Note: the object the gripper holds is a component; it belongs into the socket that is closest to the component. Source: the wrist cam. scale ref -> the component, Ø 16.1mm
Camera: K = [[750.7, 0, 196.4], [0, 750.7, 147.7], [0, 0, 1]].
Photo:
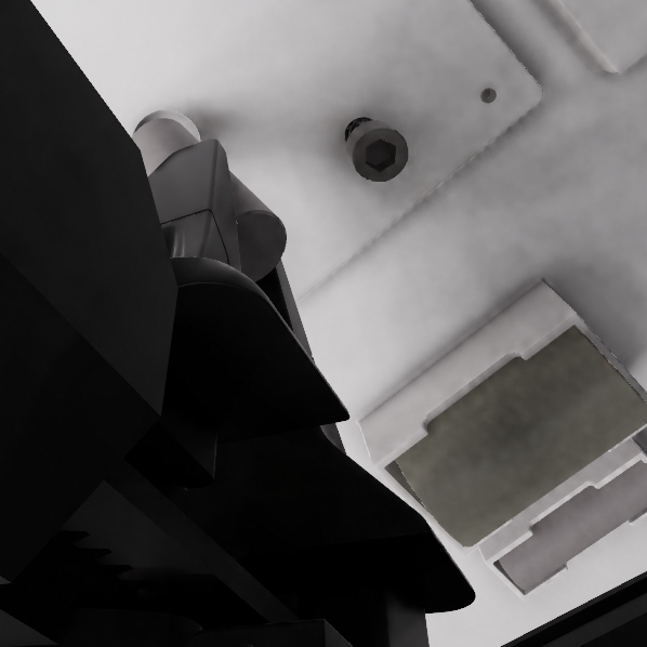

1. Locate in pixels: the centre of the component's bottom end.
(158, 148)
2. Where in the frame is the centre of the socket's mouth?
(166, 144)
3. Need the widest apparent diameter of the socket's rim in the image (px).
69
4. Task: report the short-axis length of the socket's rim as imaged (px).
66
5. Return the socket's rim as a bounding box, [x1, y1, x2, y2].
[132, 110, 200, 176]
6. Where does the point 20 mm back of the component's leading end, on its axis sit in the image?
(190, 183)
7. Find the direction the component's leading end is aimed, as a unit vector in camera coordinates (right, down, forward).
[-0.39, -0.38, 0.84]
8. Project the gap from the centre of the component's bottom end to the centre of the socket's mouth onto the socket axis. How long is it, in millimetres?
Unclear from nearly end-on: roughly 0 to 17 mm. A look from the side would settle it.
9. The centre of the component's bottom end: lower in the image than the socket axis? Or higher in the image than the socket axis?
Higher
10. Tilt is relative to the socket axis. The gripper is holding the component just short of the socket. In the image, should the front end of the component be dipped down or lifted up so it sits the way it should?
down
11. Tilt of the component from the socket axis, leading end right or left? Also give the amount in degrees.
23 degrees left
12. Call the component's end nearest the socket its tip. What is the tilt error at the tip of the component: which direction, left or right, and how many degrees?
Left, 23°
